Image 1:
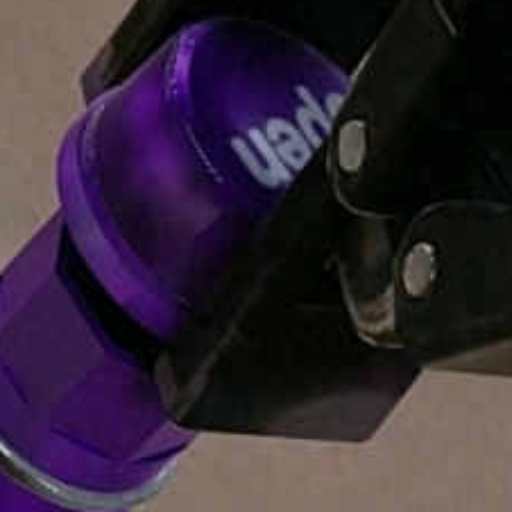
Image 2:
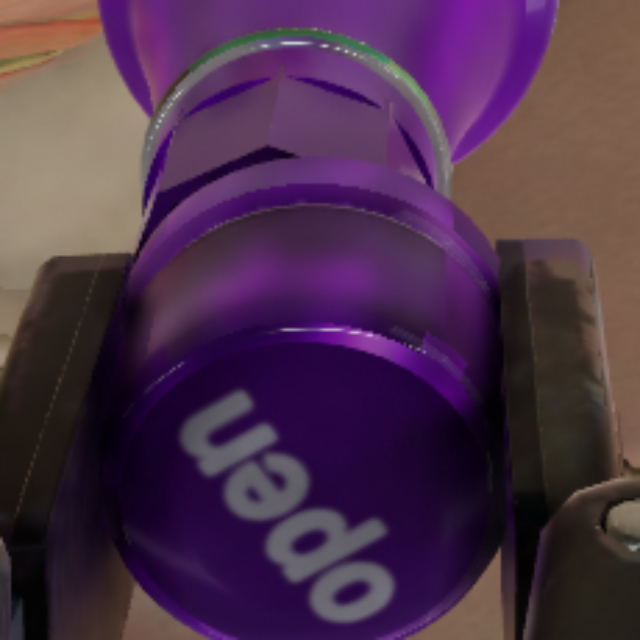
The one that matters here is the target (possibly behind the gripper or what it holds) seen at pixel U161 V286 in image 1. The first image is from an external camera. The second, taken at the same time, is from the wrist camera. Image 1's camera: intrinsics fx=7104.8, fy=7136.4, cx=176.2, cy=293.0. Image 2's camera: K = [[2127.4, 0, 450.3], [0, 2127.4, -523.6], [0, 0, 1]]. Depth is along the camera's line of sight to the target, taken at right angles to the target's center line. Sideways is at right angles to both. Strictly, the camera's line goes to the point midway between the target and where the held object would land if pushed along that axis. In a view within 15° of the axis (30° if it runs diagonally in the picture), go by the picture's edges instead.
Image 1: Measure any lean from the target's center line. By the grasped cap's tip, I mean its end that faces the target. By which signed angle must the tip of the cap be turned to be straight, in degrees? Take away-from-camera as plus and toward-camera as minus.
+4°

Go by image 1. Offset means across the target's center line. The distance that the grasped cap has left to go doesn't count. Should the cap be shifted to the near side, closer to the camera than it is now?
Yes

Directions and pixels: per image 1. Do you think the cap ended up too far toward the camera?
No

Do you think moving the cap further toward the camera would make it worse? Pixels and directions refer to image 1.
No

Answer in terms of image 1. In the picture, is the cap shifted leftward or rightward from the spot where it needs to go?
It's shifted leftward.

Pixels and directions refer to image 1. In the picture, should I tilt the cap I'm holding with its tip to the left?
No
